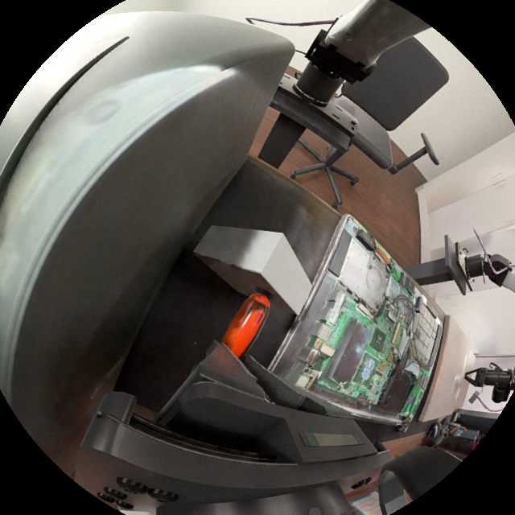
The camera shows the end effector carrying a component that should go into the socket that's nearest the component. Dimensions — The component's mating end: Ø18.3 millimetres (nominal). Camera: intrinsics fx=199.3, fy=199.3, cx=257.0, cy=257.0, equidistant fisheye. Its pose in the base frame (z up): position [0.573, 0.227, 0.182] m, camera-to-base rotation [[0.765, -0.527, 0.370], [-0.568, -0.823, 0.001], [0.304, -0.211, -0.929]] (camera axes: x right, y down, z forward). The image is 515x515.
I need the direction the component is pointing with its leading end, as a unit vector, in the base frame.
[0.92, 0.40, 0.01]
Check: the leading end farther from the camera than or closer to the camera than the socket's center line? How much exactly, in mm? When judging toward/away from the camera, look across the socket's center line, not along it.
Hard to tell from this view: probably between 5.0 mm closer and 9.0 mm farther. I'd look again from closer, or from another side.
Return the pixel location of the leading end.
(263, 295)
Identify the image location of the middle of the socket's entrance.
(264, 293)
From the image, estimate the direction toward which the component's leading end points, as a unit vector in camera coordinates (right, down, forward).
[0.48, -0.81, 0.33]
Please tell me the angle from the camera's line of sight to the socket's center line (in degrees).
78.0 deg
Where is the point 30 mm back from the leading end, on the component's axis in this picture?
(240, 335)
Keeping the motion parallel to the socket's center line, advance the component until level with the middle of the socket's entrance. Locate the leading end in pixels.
(264, 292)
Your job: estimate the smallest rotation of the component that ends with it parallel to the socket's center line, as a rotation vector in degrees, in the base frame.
[0, 0, 0]
